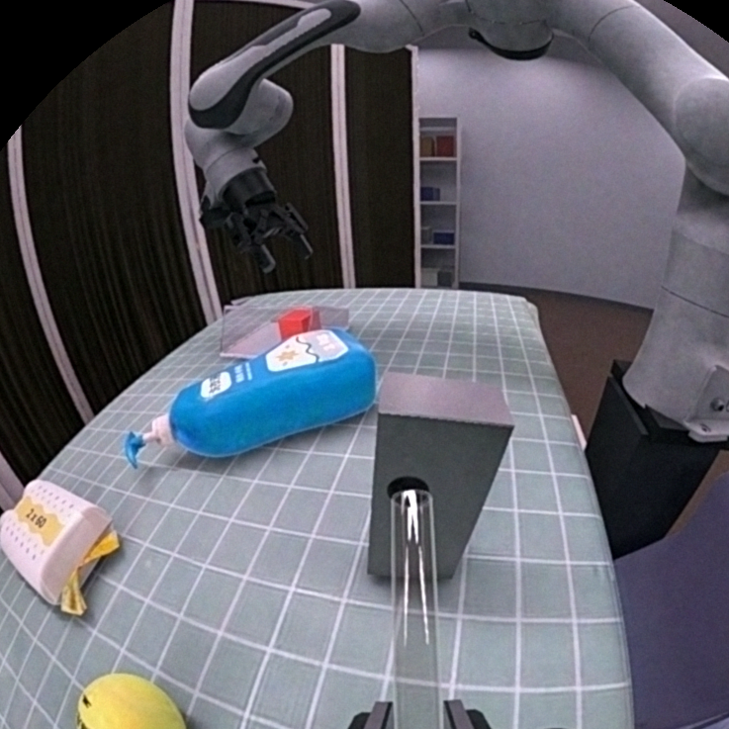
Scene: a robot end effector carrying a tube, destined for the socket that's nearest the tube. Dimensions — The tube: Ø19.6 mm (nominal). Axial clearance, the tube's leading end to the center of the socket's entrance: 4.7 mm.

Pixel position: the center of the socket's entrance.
(407, 491)

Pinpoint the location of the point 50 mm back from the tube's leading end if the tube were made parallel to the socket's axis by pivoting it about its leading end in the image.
(412, 593)

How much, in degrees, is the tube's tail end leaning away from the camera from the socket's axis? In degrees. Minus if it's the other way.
15.8

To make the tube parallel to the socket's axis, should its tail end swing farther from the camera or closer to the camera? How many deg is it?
Closer, 15.8°

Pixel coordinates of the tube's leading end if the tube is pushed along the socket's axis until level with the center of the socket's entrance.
(411, 491)

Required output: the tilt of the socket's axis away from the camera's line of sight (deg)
46.9°

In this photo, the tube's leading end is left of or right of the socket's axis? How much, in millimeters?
Right, 2 mm

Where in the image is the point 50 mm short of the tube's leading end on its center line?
(414, 603)

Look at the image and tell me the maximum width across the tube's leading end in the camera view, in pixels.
41 px

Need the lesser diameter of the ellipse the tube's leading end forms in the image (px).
18 px

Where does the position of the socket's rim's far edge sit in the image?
(408, 505)

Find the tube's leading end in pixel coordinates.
(411, 498)

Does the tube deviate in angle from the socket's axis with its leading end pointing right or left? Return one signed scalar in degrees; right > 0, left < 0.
-1.2

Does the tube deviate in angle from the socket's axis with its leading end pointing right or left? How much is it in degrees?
Left, 1.2°
